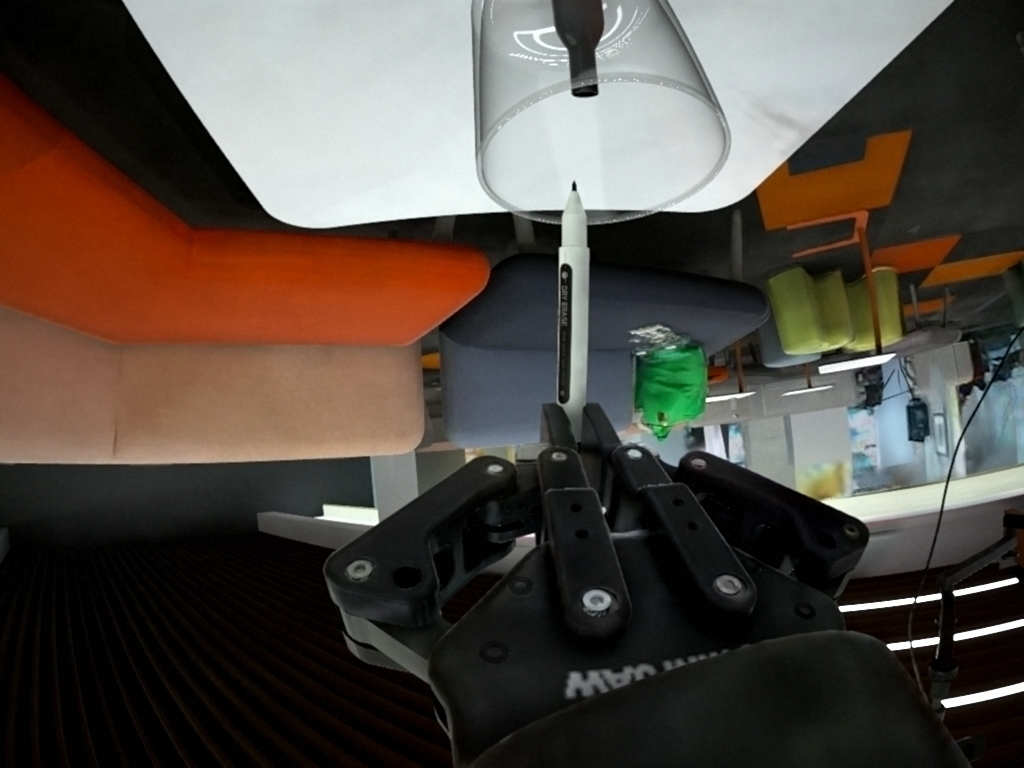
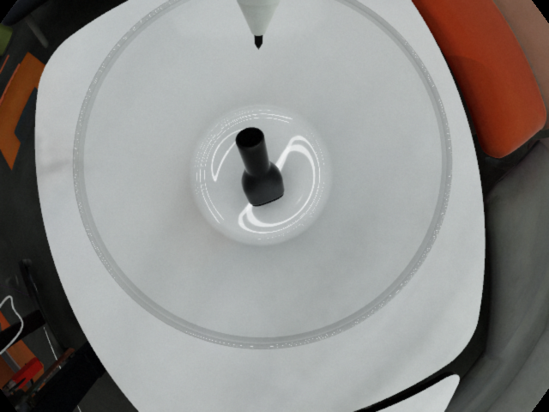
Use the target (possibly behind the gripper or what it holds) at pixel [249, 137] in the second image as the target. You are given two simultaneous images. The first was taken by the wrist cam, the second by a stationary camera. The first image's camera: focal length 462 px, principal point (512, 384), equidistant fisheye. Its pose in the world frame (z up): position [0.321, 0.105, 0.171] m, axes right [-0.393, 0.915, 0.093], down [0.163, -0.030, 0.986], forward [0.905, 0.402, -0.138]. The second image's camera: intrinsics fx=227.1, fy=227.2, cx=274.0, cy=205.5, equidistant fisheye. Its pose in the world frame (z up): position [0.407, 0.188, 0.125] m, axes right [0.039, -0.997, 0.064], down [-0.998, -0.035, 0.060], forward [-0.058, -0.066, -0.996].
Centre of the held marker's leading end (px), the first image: (574, 179)
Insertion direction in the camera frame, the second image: [0.10, 0.40, 0.91]
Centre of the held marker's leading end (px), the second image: (258, 49)
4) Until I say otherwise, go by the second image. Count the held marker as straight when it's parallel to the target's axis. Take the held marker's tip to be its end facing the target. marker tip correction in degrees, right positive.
7
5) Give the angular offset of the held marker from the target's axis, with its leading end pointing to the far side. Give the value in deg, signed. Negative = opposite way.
11
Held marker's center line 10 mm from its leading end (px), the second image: (258, 13)
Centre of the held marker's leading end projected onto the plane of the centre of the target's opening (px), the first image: (567, 91)
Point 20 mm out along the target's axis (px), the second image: (236, 92)
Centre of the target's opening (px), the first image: (585, 94)
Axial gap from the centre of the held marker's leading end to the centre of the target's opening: 33.8 mm
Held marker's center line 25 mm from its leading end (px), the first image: (574, 245)
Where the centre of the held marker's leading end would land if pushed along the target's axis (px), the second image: (274, 139)
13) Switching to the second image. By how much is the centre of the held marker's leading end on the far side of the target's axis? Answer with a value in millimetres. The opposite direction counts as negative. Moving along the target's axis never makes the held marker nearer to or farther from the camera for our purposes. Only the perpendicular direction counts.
-3.6
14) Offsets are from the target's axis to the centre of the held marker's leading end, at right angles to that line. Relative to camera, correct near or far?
Far
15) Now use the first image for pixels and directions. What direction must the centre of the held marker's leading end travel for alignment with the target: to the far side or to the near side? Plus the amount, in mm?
6.2 mm to the far side
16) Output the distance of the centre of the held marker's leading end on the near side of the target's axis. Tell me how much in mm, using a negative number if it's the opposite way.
6.2
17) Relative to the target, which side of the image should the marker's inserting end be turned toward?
Left
